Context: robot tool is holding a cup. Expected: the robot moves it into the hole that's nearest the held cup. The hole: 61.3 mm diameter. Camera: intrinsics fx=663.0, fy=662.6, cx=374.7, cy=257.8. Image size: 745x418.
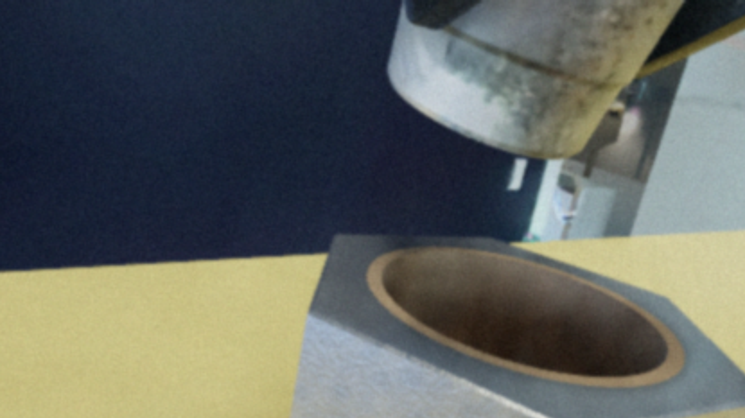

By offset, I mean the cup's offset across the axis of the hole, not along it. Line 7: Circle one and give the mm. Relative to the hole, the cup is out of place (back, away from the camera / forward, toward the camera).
Back, away from the camera, 22.9 mm
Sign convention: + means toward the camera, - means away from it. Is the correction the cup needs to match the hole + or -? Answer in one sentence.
The correction is +.
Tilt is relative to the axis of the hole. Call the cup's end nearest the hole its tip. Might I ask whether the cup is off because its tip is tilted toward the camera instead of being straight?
No
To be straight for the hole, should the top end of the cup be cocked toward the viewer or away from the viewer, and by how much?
Away from the viewer, 9.9°
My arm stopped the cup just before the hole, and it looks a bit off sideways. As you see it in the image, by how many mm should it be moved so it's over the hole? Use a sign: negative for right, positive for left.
-18.5 mm
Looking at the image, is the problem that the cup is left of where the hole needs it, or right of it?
It's left of it.
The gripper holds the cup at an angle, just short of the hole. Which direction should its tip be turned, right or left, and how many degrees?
Right, 10.7 degrees
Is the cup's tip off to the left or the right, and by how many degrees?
The left, 10.7°
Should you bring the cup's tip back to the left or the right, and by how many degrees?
The right, 10.7°
